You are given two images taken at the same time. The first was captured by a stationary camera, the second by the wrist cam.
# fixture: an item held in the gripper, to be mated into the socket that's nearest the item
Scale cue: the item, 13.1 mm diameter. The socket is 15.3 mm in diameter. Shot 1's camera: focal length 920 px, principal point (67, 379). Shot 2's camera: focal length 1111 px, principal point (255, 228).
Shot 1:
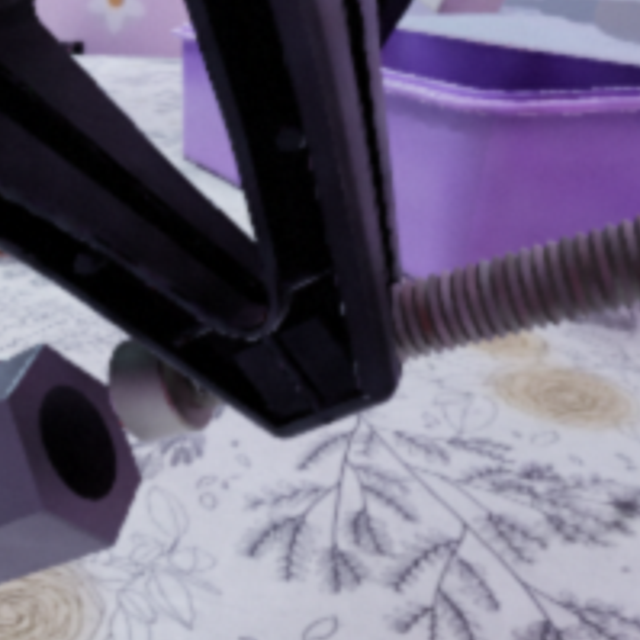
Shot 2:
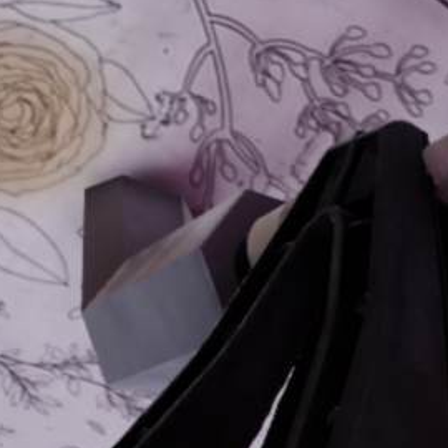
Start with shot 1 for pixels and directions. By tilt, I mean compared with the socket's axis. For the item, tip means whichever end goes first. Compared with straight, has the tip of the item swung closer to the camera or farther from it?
farther
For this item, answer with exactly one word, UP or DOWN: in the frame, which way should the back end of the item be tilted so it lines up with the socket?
UP
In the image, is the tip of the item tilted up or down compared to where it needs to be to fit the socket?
up
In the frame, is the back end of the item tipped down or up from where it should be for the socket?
down
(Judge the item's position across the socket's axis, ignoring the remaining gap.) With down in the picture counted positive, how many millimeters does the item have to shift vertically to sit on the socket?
3.0 mm
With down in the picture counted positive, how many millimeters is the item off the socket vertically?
-3.0 mm
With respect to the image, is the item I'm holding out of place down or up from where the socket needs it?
up
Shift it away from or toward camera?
Toward
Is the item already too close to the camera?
No
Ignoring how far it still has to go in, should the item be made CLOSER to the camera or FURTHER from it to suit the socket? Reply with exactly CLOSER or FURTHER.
CLOSER
